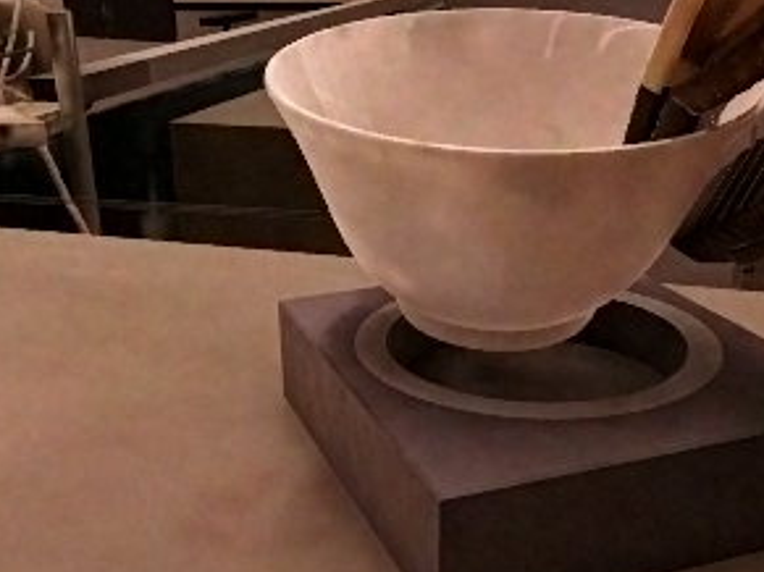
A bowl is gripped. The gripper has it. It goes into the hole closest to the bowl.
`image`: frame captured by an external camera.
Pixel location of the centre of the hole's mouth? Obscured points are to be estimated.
[533, 338]
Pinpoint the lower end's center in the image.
[494, 302]
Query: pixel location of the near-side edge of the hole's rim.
[534, 402]
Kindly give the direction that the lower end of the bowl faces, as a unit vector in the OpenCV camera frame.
[0.01, 0.84, 0.55]
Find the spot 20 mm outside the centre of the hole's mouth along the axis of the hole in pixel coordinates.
[537, 270]
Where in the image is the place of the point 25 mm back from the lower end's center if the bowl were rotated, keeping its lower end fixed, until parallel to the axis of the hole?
[497, 218]
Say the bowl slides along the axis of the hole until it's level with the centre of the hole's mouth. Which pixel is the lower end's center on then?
[493, 322]
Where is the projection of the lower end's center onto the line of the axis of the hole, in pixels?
[534, 317]
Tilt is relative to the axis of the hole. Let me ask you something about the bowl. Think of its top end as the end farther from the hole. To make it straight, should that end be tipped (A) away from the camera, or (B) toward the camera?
A
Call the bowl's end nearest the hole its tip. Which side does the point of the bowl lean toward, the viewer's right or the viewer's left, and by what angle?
The viewer's left, 2.2°
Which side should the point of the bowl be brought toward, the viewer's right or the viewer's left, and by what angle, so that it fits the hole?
The viewer's right, 2.2°
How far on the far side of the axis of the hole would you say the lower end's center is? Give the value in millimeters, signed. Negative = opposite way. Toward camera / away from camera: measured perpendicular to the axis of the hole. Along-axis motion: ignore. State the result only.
12
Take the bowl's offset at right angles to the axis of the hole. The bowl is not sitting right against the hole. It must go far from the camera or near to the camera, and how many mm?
Near to the camera, by 12 mm.
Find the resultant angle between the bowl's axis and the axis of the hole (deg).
8.1 deg
